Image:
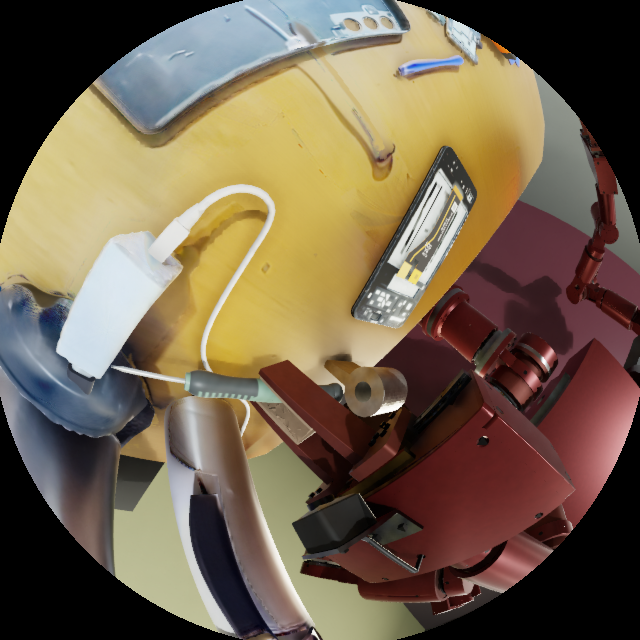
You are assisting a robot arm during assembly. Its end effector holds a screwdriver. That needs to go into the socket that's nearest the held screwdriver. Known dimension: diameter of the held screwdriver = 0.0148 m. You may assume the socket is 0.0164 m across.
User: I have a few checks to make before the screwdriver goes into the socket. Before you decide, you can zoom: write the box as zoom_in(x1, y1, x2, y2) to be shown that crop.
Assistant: zoom_in(280, 340, 380, 440)
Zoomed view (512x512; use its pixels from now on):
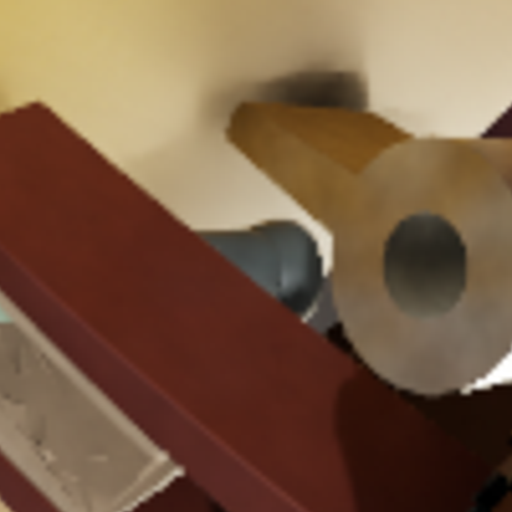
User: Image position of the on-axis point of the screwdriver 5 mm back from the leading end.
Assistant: (268,274)
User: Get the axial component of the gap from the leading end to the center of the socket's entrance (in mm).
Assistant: 26.6
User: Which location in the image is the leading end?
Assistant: (296,274)
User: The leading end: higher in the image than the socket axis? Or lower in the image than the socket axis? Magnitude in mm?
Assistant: 0.0 mm
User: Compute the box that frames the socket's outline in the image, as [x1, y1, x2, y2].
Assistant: [382, 212, 467, 320]
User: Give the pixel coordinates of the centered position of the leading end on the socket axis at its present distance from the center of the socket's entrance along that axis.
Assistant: (297,274)
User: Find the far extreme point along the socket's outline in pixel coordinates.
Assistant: (382,269)
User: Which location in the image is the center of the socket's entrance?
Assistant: (423,266)
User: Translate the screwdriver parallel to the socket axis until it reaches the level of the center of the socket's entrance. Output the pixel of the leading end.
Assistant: (422,266)
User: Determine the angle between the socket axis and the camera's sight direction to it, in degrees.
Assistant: 39
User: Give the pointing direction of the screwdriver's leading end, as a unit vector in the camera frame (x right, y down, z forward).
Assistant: [0.78, 0.22, 0.58]
